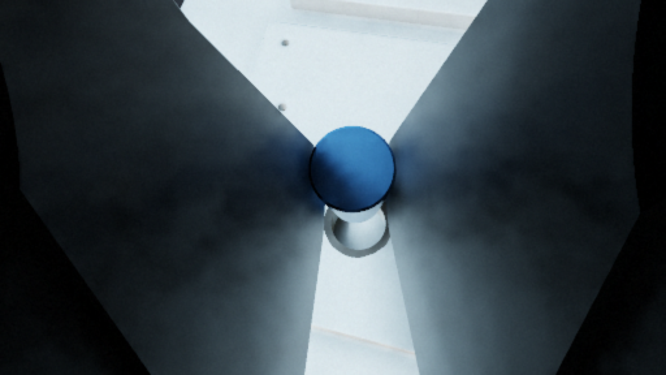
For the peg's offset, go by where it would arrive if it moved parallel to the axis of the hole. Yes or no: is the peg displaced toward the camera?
No
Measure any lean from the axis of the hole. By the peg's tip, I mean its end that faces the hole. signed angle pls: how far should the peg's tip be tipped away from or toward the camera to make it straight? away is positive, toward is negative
-17°
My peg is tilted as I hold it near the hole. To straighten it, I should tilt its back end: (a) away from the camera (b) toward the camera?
a
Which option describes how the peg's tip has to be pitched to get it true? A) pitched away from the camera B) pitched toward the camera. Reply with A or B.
B
